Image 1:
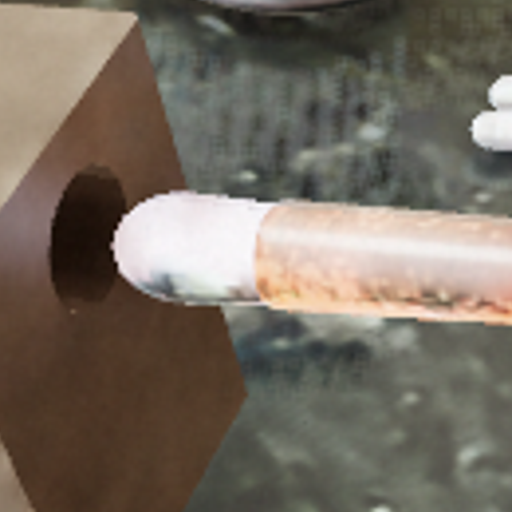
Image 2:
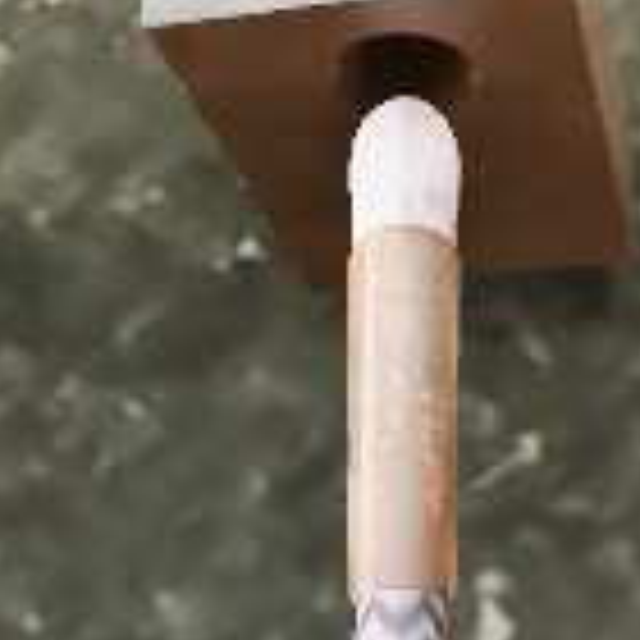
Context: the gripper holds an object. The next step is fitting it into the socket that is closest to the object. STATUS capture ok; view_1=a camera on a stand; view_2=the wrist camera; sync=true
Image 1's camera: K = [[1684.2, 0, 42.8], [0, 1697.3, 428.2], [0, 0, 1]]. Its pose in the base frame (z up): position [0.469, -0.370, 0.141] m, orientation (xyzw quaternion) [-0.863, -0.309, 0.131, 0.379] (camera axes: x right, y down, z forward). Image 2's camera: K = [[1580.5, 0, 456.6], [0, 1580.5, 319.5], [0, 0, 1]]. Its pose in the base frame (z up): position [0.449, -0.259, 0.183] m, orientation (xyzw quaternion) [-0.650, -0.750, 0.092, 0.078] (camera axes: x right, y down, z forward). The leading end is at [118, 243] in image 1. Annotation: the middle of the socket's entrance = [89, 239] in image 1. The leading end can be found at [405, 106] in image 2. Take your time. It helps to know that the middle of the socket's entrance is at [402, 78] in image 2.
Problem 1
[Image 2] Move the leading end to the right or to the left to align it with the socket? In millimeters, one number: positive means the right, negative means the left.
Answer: -0.3
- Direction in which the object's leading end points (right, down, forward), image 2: [-0.01, -0.86, 0.51]
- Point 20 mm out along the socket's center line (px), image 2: [399, 275]
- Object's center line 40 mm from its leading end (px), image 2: [402, 521]
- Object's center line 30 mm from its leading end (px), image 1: [441, 266]
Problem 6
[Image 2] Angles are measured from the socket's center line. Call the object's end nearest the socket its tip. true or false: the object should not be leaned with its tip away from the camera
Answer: true
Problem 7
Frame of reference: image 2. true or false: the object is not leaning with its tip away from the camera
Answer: false
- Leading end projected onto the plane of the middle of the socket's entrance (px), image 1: [91, 239]
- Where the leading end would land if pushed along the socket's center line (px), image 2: [406, 79]
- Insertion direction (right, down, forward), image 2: [0.00, -0.90, 0.45]
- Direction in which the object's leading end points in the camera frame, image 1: [-0.83, -0.12, 0.55]
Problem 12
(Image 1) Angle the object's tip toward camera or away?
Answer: toward
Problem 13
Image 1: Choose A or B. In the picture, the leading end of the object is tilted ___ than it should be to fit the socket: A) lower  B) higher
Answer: A
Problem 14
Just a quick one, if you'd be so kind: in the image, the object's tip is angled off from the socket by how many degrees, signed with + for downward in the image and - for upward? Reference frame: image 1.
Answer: +3.8°
